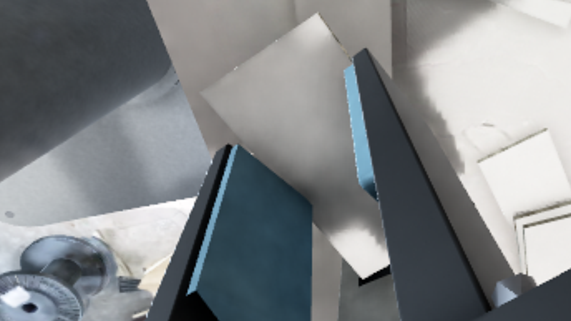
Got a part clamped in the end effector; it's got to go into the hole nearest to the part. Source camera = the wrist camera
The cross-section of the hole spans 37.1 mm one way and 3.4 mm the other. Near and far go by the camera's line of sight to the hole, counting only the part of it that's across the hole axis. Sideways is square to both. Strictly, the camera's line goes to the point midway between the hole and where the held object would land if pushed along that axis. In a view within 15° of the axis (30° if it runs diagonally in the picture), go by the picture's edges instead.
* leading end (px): [412, 249]
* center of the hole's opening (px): [411, 261]
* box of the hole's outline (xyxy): [358, 235, 466, 286]
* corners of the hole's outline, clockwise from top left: [358, 278], [463, 235], [466, 243], [358, 286]
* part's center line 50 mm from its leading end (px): [312, 122]
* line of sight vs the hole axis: 47°
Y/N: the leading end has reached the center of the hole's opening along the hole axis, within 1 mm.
no
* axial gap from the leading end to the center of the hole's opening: 7.0 mm
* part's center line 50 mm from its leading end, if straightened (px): [335, 112]
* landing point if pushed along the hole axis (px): [420, 264]
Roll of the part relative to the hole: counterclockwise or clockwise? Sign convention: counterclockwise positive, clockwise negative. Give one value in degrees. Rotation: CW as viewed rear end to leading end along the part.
0
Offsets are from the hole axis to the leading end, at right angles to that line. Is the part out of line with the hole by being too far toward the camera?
Yes
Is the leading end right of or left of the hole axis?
right
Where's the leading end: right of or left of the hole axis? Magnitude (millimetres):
right, 2.1 mm
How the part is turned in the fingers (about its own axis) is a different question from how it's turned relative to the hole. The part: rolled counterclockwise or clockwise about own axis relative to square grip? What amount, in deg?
counterclockwise, 1°
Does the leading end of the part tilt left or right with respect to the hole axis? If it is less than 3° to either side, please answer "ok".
right
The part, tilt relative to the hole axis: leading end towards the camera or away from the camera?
towards
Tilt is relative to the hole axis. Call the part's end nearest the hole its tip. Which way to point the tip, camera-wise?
Away from the camera.
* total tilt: 9°
